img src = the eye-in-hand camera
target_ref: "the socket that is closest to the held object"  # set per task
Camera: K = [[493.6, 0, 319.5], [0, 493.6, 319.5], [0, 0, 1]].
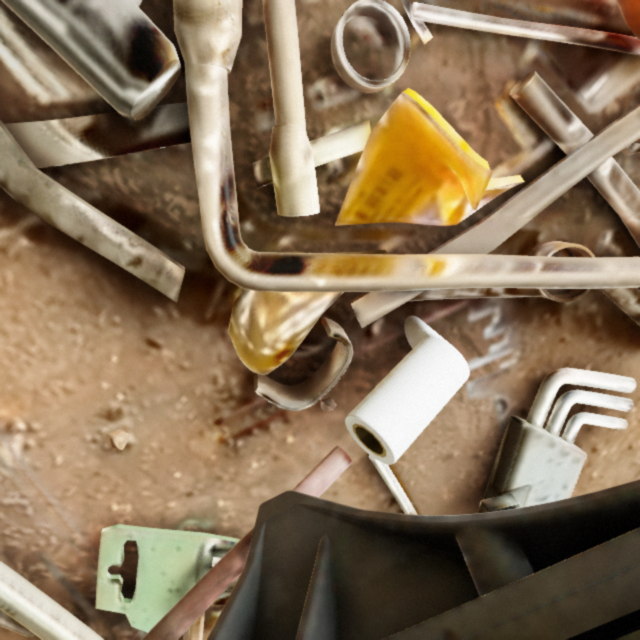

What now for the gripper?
Tilt the held object's back end 3° toward the viewer, pivoting on its leading end. Move the held object 3.1 mm to the right. Then slide it straight in.
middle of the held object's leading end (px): (343, 454)
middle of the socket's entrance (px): (369, 440)
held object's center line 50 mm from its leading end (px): (231, 568)
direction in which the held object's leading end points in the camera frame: [0.71, -0.60, 0.37]
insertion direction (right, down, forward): [0.68, -0.59, 0.43]
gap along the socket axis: 10.1 mm
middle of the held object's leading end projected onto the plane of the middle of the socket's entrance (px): (362, 434)
